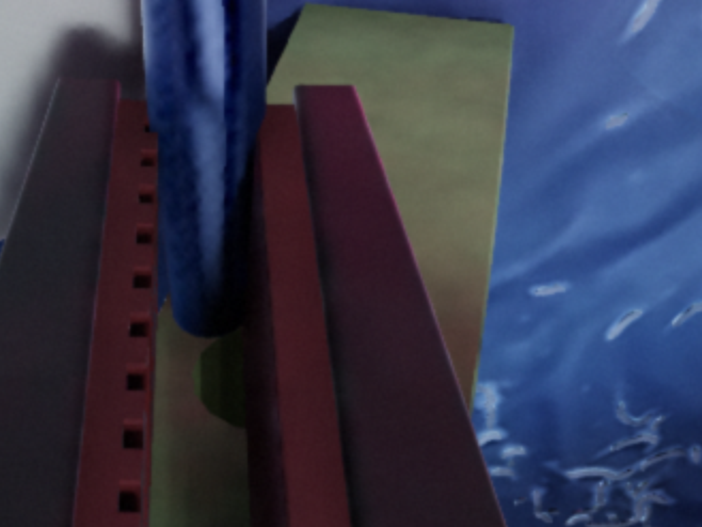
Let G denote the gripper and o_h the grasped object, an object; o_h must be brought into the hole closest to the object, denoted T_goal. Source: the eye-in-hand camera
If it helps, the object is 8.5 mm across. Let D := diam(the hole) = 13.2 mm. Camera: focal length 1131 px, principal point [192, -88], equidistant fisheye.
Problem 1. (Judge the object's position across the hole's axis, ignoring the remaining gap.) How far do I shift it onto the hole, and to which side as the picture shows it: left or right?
4.9 mm to the right
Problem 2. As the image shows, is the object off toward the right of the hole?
No
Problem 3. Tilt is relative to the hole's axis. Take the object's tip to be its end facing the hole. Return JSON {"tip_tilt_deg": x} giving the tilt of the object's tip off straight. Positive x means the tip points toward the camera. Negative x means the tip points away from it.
{"tip_tilt_deg": 3}
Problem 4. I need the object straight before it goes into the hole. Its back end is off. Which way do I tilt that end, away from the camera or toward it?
Toward the camera.
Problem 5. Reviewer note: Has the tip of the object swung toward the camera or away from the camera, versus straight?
The tip has swung 3° toward the camera.
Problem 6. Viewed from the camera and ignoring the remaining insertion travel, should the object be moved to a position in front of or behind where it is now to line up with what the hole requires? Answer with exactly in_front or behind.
behind
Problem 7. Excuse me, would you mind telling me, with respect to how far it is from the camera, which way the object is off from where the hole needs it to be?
Too near the camera
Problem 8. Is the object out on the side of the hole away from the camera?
No
